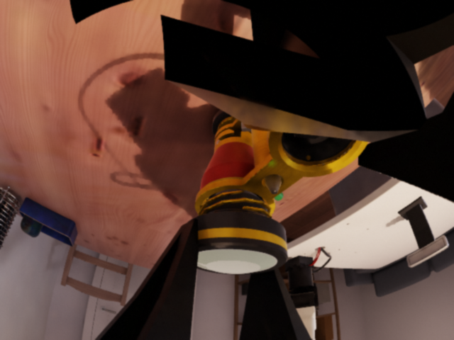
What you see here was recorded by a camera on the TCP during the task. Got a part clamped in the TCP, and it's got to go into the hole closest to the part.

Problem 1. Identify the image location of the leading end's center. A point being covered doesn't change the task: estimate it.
(235, 203)
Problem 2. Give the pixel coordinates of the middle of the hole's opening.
(235, 210)
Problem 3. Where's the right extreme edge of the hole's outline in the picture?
(267, 209)
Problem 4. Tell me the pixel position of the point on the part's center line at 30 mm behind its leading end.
(233, 253)
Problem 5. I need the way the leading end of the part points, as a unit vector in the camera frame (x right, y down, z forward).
[0.05, -0.74, 0.67]
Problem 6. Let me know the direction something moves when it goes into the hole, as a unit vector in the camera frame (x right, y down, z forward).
[0.03, -0.74, 0.67]
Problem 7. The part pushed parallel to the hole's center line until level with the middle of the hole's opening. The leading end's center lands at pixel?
(235, 191)
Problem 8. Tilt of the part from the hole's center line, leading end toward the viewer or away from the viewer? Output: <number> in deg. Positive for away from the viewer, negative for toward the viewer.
0
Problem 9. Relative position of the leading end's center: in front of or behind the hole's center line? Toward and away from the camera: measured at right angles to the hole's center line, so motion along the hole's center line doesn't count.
in front
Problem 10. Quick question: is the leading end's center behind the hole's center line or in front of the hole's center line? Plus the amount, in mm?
in front, 21 mm
